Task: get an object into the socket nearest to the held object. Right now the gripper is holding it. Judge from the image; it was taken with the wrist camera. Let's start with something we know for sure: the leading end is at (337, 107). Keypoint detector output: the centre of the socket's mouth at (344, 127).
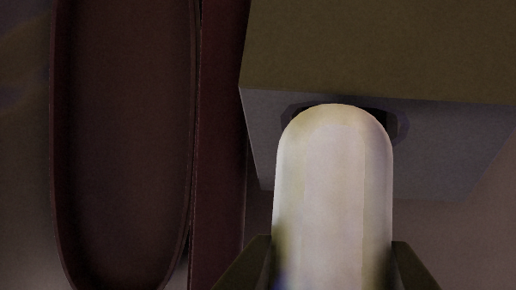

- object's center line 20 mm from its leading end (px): (332, 204)
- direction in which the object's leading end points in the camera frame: [0.05, -0.96, 0.29]
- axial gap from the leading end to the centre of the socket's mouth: 3.1 mm
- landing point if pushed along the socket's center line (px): (337, 94)
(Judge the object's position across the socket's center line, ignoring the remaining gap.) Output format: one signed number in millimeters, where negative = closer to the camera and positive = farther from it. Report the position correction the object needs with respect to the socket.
14.7
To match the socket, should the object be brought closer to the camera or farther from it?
Farther
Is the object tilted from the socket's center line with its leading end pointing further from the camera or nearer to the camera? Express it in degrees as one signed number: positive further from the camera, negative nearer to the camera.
-12.9
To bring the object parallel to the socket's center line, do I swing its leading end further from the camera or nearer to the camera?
further
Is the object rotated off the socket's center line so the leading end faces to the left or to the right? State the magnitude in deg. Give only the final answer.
left, 0.4°
